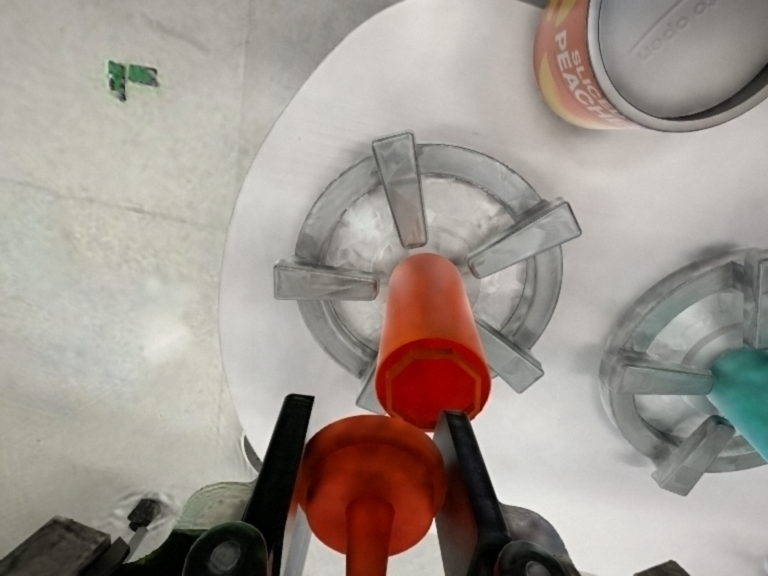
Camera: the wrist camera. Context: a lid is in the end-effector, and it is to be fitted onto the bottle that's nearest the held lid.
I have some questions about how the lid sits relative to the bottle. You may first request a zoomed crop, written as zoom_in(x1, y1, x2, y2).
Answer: zoom_in(180, 236, 520, 576)
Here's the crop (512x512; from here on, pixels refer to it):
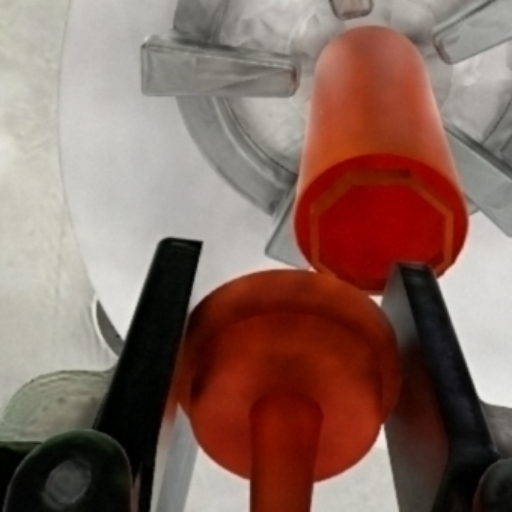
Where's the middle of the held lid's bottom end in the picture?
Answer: [288, 355]
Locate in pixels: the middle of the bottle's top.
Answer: [381, 240]
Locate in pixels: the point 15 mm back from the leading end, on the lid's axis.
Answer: [287, 440]
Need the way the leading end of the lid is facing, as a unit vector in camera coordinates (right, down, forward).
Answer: [-0.02, -0.35, 0.93]
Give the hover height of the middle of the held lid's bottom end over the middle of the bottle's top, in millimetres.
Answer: 25.2
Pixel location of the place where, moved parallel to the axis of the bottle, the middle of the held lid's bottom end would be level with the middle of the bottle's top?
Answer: [298, 255]
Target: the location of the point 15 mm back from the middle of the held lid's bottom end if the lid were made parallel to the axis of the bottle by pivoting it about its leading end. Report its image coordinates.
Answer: [279, 441]
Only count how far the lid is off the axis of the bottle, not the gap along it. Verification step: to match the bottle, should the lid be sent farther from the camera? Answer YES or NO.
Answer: NO
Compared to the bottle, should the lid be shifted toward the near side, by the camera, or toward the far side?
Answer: Toward the near side, 3.9 mm.
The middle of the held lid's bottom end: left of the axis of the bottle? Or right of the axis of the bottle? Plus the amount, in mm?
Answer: 16.3 mm left
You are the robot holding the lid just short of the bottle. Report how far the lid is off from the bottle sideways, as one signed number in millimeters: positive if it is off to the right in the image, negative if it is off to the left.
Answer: -16.3 mm
